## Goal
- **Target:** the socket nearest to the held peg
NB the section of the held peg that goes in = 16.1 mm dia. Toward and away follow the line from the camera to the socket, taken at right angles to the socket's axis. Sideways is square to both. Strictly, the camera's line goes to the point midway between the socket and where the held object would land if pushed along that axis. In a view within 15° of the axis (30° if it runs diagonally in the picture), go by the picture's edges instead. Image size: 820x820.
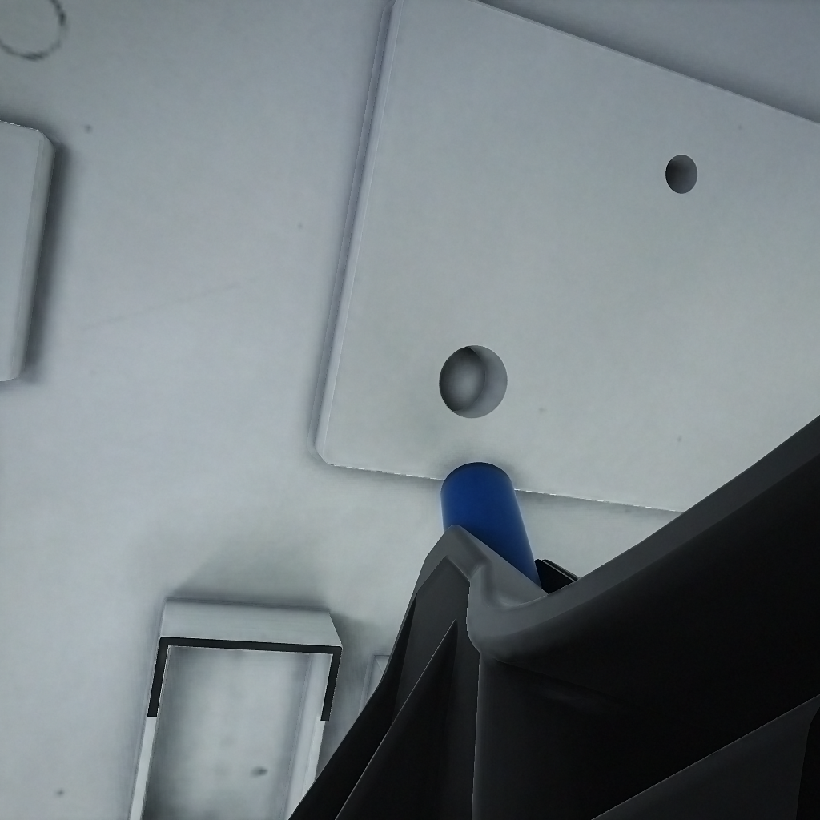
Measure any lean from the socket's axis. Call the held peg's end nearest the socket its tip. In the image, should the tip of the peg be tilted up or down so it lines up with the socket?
down

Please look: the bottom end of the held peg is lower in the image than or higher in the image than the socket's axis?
Lower

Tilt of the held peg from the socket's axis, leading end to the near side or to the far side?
Far side

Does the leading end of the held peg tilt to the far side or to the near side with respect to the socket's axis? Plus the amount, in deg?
8 deg to the far side

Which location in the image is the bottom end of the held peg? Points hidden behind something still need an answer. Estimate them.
(477, 493)

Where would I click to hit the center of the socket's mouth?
(474, 382)

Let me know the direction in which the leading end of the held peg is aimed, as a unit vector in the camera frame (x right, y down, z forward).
[0.00, -0.40, 0.92]

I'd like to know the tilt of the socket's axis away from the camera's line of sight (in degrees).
22

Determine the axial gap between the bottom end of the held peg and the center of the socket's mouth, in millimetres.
12

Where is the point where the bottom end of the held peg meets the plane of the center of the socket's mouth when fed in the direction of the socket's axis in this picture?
(457, 481)

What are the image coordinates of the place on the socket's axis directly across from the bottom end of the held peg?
(494, 386)
